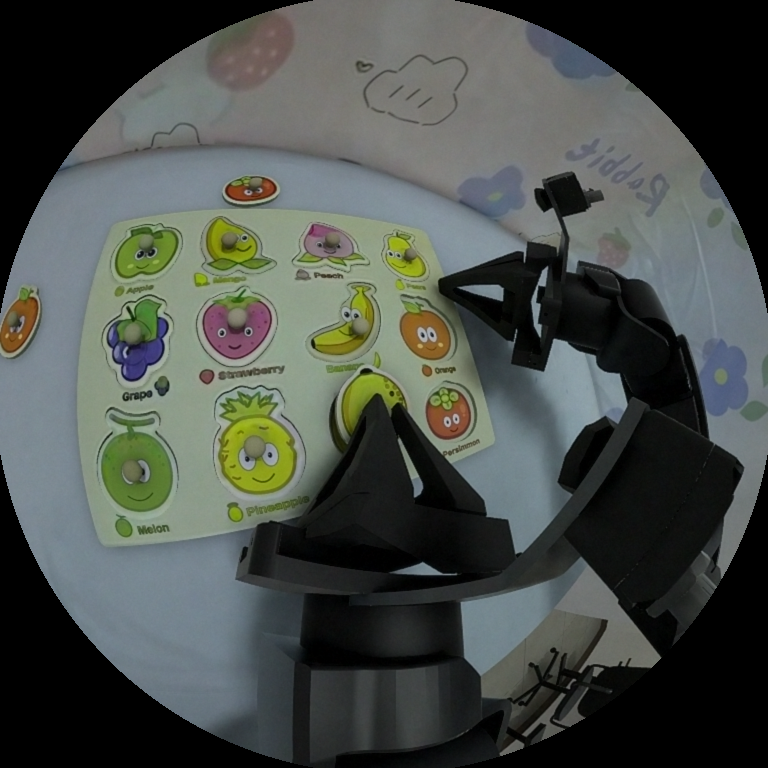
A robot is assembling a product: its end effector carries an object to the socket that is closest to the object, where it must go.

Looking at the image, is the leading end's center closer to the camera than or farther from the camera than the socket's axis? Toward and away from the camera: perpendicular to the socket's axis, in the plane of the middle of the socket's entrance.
Farther

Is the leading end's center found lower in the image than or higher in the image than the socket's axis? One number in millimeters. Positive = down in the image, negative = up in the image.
-4.7

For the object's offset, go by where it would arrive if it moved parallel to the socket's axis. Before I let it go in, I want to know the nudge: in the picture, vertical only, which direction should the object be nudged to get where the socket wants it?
Down

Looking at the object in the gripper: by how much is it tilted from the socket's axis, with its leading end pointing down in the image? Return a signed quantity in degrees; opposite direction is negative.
-3

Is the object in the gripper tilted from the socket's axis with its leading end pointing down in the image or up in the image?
Up

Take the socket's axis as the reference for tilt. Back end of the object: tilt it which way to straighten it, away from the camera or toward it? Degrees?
Away from the camera, 3°

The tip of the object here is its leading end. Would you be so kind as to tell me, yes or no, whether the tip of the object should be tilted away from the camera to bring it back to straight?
No

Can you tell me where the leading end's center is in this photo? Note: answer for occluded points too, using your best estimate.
(374, 413)

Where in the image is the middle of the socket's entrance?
(367, 423)

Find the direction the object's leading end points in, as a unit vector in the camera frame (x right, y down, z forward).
[-0.44, 0.20, 0.88]

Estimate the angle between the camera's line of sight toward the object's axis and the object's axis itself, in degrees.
25

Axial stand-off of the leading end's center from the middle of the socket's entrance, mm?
8.6 mm

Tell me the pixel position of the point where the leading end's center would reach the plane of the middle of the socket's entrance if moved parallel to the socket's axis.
(368, 415)

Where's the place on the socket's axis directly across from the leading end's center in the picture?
(373, 422)
